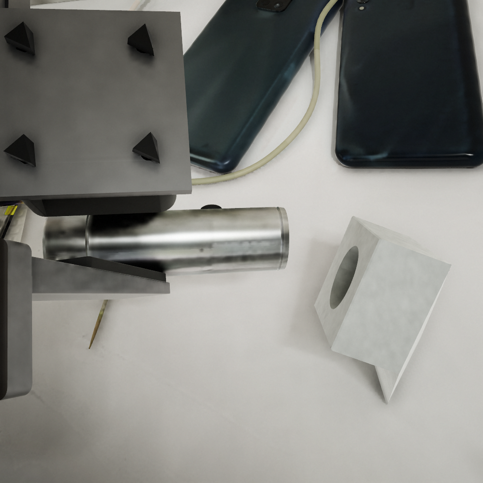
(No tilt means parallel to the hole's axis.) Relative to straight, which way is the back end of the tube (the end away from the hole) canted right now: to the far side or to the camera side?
Camera side

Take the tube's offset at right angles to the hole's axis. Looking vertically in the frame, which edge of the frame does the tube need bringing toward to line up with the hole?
The bottom edge

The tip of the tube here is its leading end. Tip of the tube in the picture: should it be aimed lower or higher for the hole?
lower

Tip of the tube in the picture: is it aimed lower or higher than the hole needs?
higher

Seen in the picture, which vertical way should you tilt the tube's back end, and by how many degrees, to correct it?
Up, 21°
